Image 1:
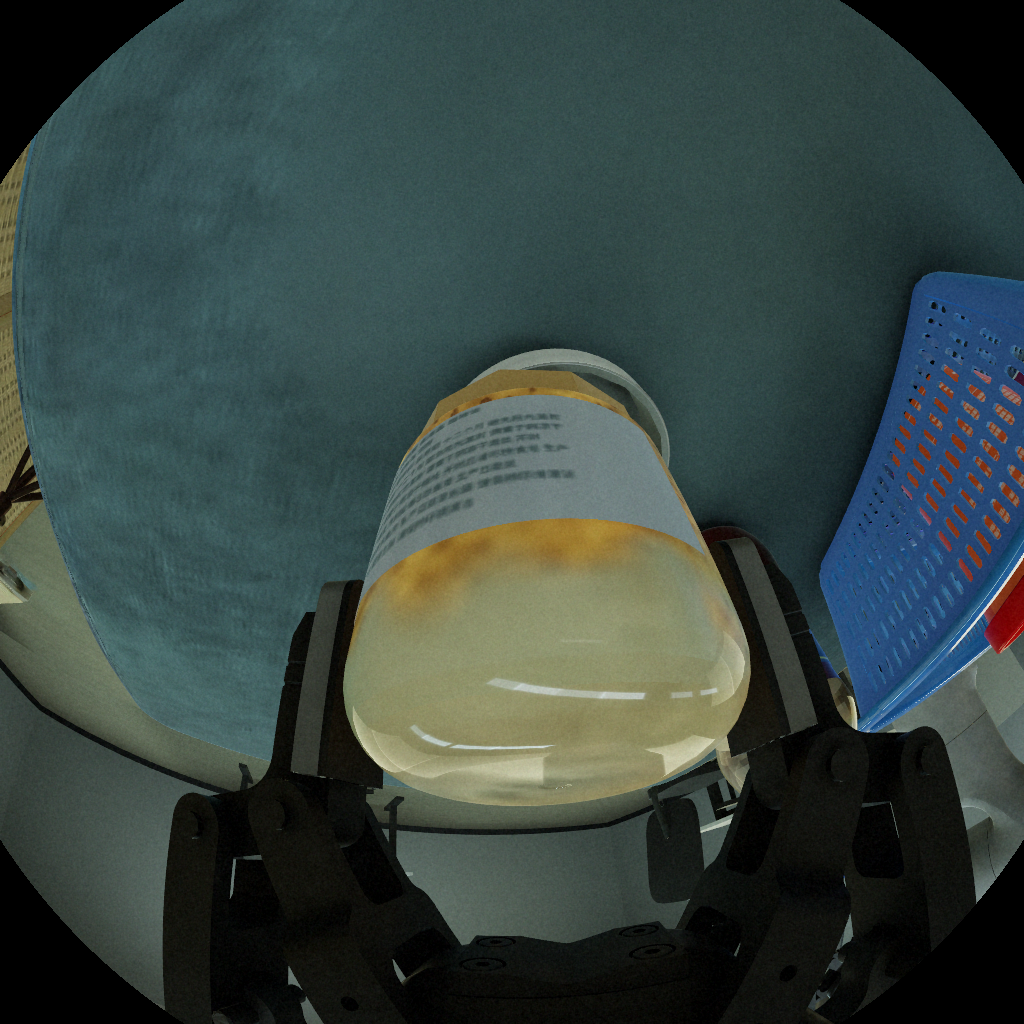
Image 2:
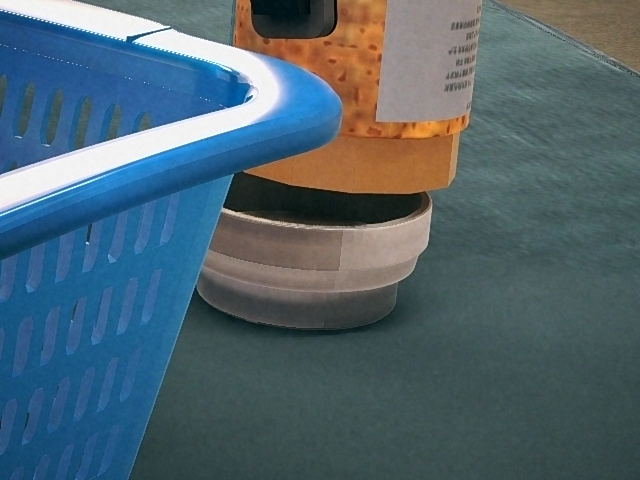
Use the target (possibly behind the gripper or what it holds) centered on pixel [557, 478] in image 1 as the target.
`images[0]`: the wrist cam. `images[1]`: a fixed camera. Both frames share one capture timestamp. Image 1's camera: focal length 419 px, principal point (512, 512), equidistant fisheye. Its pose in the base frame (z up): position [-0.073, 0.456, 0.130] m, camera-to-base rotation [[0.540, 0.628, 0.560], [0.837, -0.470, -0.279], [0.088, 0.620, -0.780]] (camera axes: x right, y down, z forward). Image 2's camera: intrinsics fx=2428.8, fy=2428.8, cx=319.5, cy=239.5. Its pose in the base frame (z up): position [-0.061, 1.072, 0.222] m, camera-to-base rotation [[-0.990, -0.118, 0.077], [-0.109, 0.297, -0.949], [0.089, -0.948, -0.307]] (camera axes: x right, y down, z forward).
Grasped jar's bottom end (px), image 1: (528, 477)
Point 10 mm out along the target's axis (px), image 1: (564, 498)
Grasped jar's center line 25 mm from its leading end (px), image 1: (534, 544)
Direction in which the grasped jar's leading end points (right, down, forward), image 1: [-0.03, -0.66, 0.75]
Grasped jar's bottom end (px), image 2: (341, 167)
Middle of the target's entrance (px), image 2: (305, 188)
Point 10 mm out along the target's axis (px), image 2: (308, 153)
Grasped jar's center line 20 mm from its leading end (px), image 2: (348, 95)
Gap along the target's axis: 0.58 cm
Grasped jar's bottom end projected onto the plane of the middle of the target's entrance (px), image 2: (339, 187)
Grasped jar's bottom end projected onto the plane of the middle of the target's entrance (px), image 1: (525, 465)
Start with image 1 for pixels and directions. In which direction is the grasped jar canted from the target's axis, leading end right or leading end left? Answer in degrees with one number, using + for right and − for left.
4
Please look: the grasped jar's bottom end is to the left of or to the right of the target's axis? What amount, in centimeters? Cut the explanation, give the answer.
0.79 cm left
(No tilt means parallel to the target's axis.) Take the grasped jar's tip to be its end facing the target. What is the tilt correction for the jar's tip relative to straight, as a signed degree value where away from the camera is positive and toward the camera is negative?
+2°
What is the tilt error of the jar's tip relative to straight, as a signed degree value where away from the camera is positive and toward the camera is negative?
-2°
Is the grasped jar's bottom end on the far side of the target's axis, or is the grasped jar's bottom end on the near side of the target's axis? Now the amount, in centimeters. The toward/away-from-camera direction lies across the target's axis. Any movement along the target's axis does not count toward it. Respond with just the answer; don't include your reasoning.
0.69 cm to the near side
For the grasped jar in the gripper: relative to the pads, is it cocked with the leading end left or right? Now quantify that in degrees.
0°
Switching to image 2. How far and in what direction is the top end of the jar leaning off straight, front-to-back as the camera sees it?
4° away from the camera
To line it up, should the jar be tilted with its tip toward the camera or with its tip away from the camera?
Tilt it 4° with its tip away from the camera.
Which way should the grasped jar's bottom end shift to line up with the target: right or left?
Left
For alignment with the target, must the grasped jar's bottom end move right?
No
